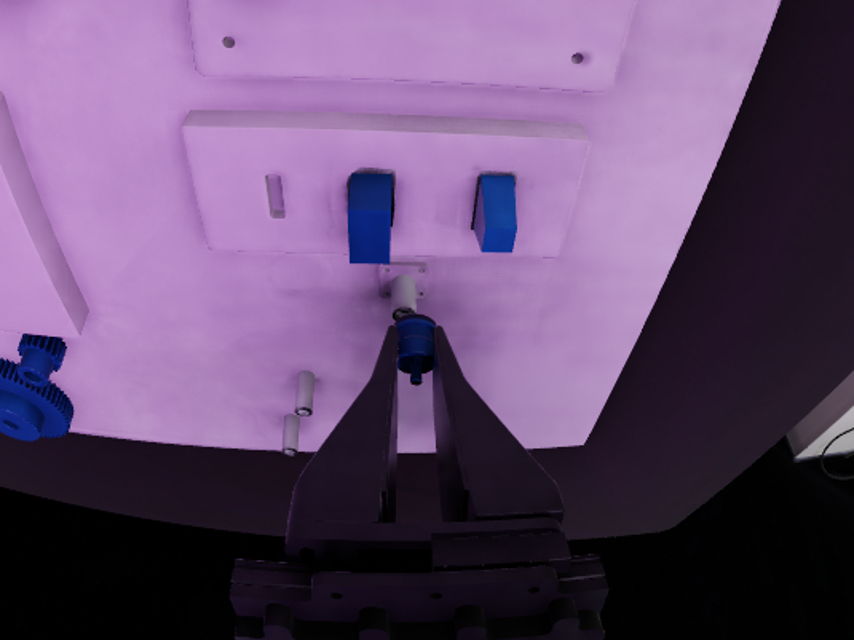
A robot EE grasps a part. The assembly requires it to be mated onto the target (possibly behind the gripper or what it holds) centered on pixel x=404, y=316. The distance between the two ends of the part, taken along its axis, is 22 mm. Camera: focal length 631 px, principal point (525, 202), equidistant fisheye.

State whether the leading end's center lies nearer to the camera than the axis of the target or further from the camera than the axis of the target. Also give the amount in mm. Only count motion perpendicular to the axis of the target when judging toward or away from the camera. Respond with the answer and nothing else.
5 mm nearer

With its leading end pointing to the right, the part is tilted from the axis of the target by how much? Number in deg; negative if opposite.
1

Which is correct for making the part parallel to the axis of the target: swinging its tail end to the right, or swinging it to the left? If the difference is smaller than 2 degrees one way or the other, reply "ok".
ok

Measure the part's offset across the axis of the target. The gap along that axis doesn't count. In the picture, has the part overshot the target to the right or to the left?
It has overshot to the right.

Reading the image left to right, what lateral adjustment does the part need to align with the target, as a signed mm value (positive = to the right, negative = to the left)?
-4 mm

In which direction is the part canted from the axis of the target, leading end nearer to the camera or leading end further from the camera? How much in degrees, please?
0 degrees

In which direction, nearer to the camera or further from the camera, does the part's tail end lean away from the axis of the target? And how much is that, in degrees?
0 degrees
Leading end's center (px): (415, 326)
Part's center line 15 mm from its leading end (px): (415, 364)
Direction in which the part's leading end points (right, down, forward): [-0.13, -0.66, 0.74]
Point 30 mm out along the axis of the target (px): (406, 391)
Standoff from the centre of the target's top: 8 mm
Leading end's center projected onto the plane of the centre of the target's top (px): (414, 306)
